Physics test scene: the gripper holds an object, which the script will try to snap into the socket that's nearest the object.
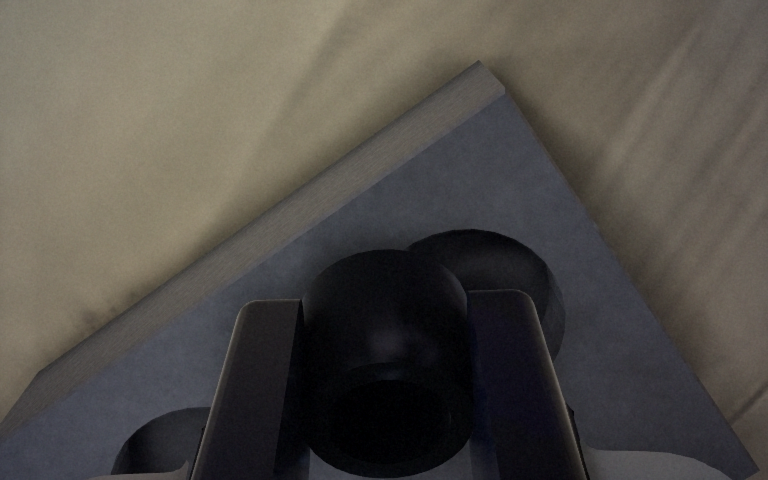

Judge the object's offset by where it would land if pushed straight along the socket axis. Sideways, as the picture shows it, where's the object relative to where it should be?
Too far left
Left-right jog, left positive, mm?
-9.4 mm
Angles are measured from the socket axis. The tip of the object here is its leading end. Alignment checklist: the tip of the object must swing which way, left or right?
left
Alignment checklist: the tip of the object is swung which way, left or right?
right
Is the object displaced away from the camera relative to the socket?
No
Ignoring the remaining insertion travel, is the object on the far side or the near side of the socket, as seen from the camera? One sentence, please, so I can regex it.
It is on the near side.
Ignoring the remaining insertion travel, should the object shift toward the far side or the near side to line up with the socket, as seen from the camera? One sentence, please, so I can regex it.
It should shift toward the far side.
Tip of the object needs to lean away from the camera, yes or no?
Yes
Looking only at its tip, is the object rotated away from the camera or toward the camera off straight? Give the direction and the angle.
Toward the camera, 18°
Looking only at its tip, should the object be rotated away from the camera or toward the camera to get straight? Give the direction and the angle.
Away from the camera, 18°
